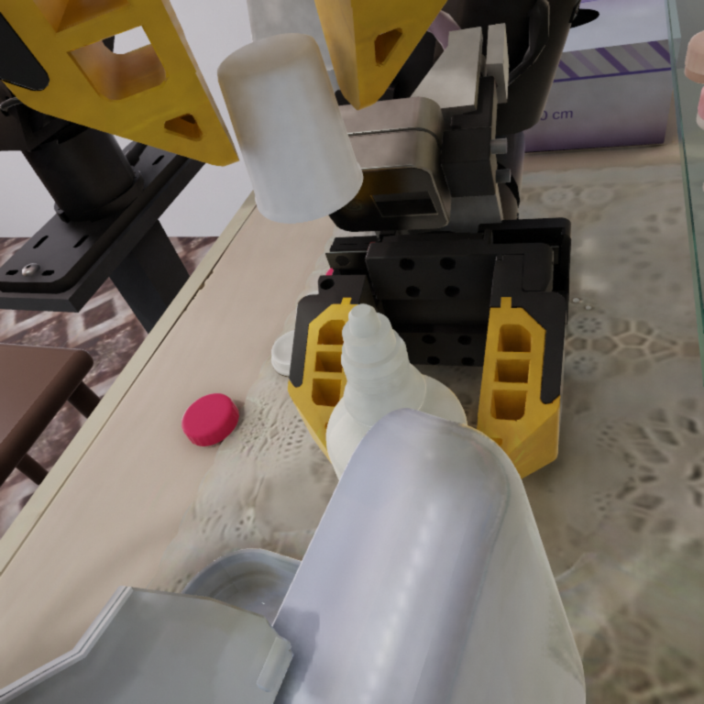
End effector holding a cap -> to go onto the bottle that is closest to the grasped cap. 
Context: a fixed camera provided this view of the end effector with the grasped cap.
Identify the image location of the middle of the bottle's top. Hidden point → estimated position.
[360, 310]

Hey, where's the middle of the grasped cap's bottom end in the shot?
[310, 191]

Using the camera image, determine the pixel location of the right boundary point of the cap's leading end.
[362, 174]

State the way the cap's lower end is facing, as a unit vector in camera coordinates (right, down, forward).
[0.23, 0.67, 0.70]

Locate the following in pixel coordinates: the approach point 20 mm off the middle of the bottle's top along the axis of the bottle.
[340, 245]

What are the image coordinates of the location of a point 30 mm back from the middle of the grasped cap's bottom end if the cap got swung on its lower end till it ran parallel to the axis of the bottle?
[265, 53]

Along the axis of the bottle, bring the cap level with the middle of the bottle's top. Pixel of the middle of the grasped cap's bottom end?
[343, 293]

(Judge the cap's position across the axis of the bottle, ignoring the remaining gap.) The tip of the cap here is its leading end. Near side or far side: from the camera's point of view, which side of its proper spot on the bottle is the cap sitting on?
Far side

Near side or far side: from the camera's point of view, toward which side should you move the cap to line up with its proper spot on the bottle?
Near side

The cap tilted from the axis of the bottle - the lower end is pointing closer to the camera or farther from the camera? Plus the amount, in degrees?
Farther, 1 deg
